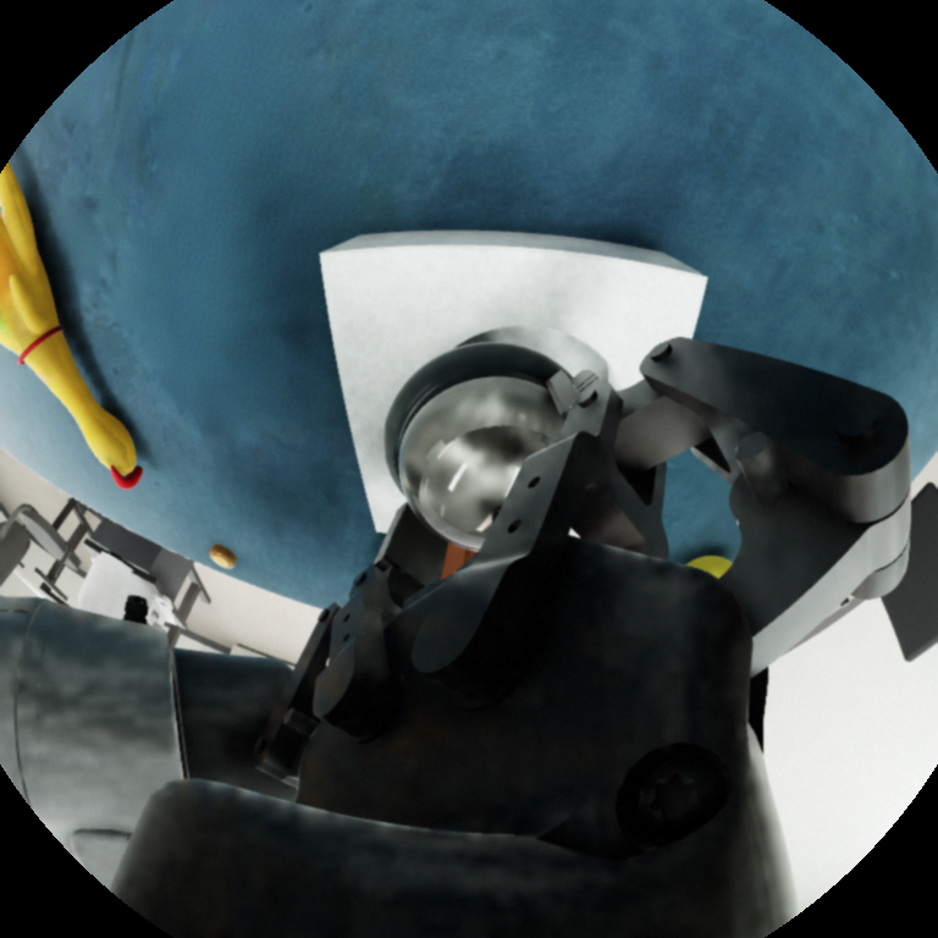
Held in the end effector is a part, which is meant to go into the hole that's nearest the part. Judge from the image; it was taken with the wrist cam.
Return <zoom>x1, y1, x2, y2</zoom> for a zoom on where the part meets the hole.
<zoom>230, 210, 760, 740</zoom>
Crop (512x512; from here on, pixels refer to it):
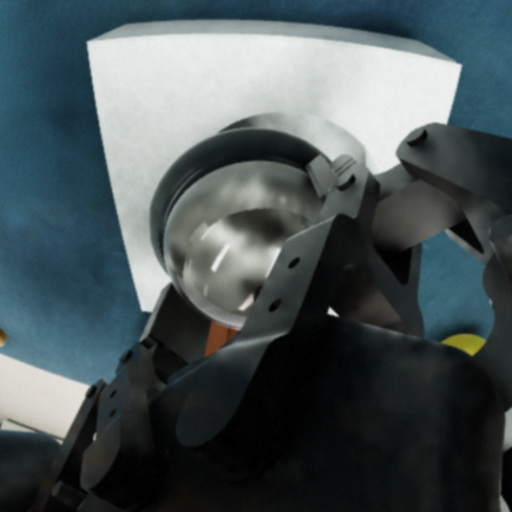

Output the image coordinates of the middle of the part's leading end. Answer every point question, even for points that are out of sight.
[251, 226]

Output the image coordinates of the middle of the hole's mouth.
[282, 208]

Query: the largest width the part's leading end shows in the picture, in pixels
201

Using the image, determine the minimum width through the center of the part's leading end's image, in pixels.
174

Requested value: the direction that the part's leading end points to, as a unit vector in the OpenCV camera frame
[-0.04, -0.56, 0.83]

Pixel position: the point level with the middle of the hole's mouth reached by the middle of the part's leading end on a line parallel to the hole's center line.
[252, 214]

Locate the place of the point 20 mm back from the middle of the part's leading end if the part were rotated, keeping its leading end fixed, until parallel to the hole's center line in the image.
[249, 261]

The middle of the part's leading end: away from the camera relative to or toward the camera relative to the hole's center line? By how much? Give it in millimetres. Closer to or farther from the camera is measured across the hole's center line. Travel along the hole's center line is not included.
3.3 mm away

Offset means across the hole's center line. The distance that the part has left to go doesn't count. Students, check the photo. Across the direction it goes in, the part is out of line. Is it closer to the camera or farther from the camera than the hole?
Farther

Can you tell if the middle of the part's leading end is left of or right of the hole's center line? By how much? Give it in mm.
12.7 mm left

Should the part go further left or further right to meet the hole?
right

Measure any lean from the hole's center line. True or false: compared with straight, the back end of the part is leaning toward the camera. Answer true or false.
true

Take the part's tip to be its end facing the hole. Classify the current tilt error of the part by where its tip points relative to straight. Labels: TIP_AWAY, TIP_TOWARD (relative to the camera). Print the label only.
TIP_AWAY

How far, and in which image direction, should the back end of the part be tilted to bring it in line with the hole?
7° to the left

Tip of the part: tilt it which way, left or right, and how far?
7° to the right
